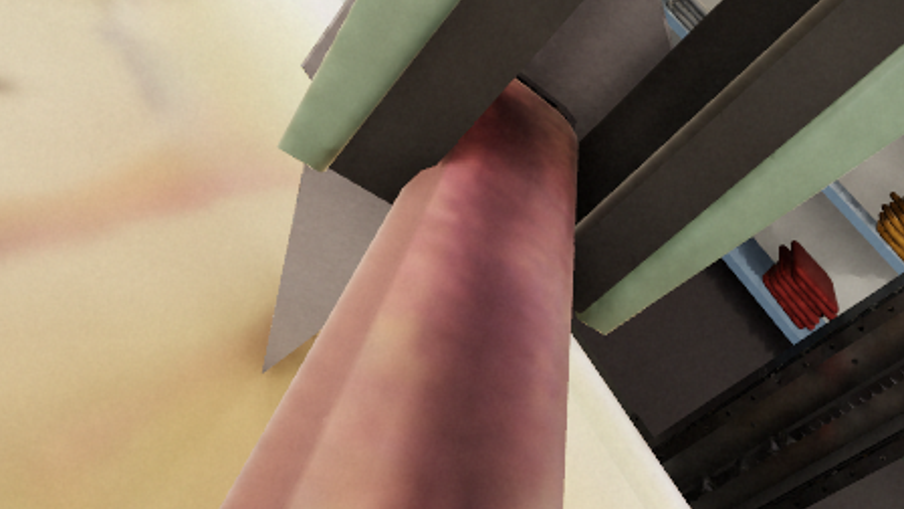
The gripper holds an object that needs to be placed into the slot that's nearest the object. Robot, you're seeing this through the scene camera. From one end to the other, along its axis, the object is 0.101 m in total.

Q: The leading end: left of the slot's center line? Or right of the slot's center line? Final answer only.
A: right
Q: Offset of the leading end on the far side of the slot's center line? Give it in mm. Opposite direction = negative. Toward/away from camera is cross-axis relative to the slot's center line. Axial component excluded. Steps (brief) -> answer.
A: Leading end at [519, 105], slot at [511, 104]
Gap along the axis ≈ 3.9 mm
Pushed straight in, it lands at [522, 94]
Its miss has a component of 12.2 px toward the camera
Scale that way ≈ 5.47 px/mm
Offset = 12.2 / 5.47 = 2.2 mm
=> -2.2
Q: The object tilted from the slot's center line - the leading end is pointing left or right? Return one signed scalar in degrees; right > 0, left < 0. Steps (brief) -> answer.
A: Leading end at [519, 105]
50 mm back along its center line: [422, 476]
If it were straight, that would be at [420, 475]
The difference has a component of 1.4 px right
At about 16.7 px/mm, that's 1.4 / 16.7 = 0.1 mm
Its back end leans asin(0.1 / 50) = 0° that way
=> 0
